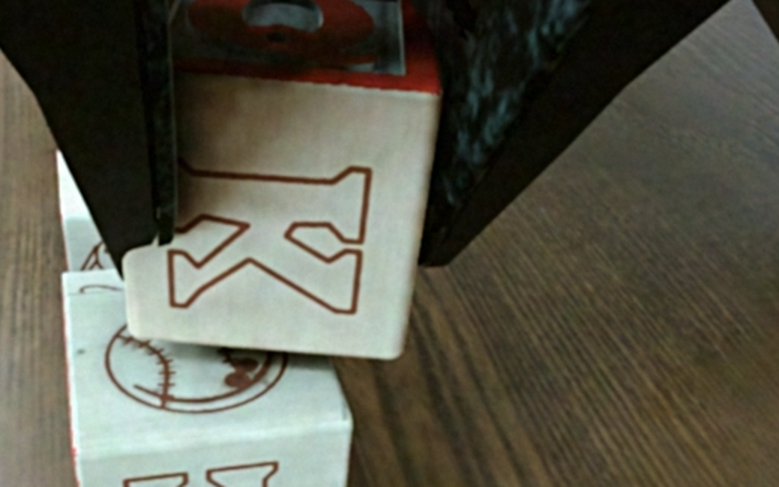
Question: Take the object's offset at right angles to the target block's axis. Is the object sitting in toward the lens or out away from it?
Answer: out
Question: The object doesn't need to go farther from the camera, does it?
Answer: No, it doesn't.
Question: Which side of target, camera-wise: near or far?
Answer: Far.
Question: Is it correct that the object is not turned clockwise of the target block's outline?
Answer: No
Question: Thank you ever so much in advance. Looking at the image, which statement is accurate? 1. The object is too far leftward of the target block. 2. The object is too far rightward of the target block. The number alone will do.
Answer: 2
